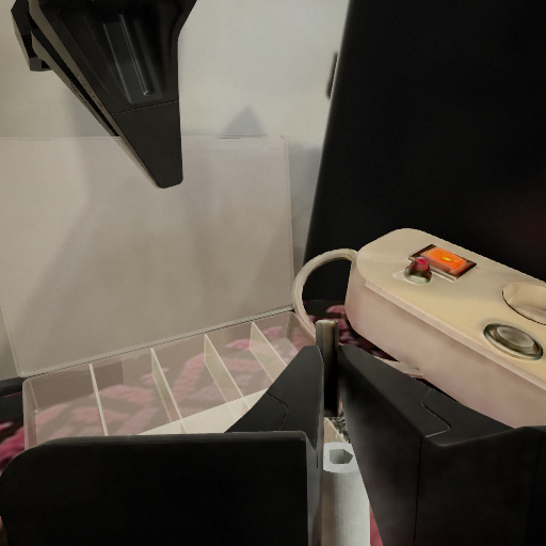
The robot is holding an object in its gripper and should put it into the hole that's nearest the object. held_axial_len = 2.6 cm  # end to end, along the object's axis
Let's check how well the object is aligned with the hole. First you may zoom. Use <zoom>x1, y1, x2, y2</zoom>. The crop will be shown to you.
<zoom>210, 270, 410, 470</zoom>
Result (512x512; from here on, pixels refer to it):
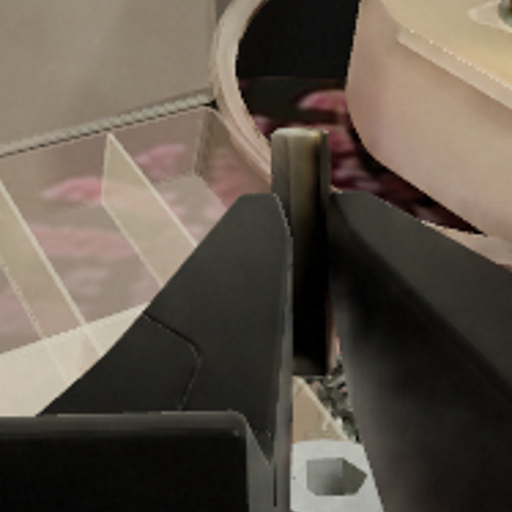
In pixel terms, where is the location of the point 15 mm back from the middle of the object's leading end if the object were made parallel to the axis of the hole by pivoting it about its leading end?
(303, 235)
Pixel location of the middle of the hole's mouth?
(330, 476)
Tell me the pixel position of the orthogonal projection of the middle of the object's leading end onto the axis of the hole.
(327, 376)
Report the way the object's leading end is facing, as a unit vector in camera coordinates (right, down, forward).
[0.04, 1.00, 0.00]
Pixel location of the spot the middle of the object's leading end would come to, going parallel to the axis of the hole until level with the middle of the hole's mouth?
(311, 467)
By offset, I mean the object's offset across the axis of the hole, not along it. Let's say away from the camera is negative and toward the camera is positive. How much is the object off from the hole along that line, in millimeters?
-1.6 mm
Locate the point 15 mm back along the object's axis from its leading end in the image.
(302, 231)
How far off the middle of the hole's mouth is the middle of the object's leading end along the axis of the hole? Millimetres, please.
11.2 mm
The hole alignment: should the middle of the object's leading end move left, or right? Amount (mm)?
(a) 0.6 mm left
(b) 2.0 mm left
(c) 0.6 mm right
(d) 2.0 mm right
d
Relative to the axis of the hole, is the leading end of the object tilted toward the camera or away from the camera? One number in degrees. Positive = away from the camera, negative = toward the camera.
-5
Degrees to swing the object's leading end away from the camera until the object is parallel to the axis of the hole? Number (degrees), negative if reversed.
5
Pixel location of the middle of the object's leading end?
(307, 369)
